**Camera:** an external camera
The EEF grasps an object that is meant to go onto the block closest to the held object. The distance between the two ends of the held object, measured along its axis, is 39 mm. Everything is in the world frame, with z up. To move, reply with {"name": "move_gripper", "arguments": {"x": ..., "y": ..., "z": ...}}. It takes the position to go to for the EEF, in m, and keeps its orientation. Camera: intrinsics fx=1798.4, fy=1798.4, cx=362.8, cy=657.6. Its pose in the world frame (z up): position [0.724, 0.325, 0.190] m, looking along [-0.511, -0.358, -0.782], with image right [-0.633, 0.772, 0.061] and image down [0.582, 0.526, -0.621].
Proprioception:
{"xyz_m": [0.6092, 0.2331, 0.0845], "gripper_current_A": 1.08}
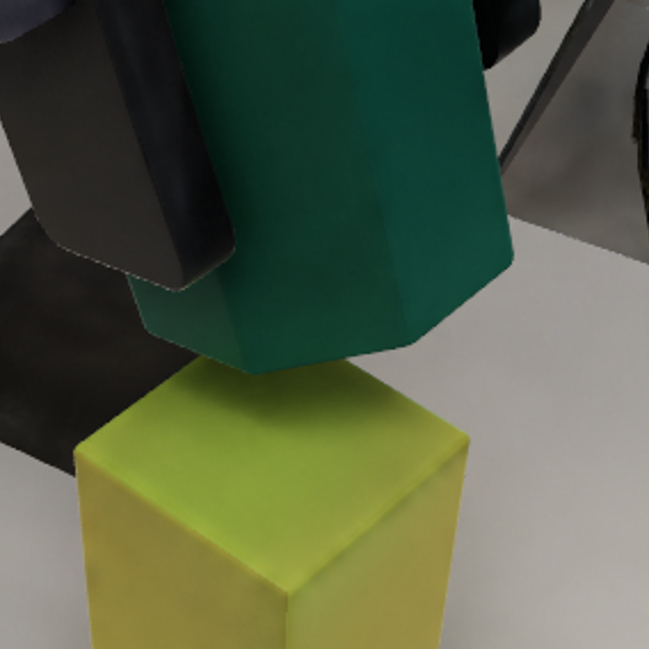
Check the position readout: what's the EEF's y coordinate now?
0.2331 m

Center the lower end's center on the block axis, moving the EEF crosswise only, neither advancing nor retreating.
{"name": "move_gripper", "arguments": {"x": 0.6239, "y": 0.2394, "z": 0.0845}}

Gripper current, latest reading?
1.08 A

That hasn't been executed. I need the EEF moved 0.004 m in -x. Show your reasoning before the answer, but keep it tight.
Now at [0.6092, 0.2331, 0.0845]
Move by [-0.0040, 0.0000, 0.0000]
x: 0.6092 - 0.0040 = 0.6052
y: 0.2331 + 0.0000 = 0.2331
z: 0.0845 + 0.0000 = 0.0845
Final answer: {"name": "move_gripper", "arguments": {"x": 0.6052, "y": 0.2331, "z": 0.0845}}
